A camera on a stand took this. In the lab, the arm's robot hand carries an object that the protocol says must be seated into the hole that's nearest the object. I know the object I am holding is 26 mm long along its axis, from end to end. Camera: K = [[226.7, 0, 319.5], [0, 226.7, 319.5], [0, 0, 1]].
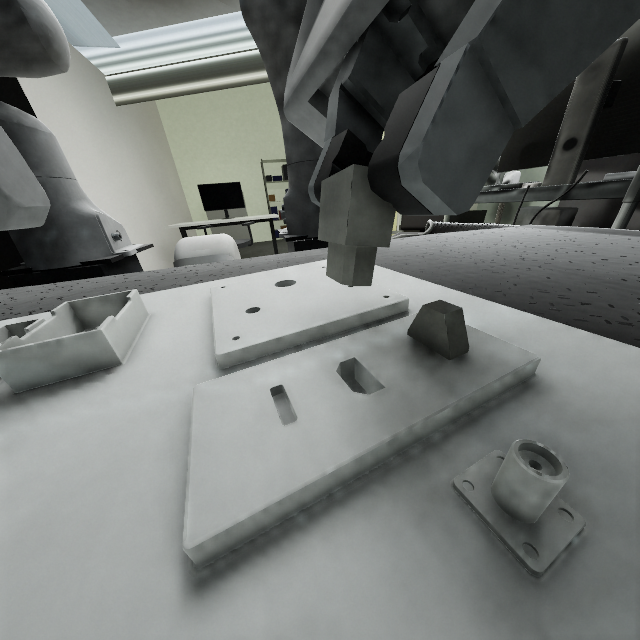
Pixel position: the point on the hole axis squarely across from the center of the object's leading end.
(355, 282)

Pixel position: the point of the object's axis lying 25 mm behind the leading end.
(356, 183)

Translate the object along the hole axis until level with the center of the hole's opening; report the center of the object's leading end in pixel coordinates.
(348, 368)

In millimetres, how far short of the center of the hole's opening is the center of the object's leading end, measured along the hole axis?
34 mm

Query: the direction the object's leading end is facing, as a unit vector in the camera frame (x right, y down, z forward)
[-0.07, 0.93, 0.36]

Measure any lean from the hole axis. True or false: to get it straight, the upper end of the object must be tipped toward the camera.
True

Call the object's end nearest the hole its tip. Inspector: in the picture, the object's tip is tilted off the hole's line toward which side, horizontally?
Left

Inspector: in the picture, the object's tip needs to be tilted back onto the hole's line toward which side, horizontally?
Right

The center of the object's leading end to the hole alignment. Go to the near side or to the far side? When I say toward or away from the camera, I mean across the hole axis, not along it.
near side

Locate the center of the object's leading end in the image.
(345, 279)
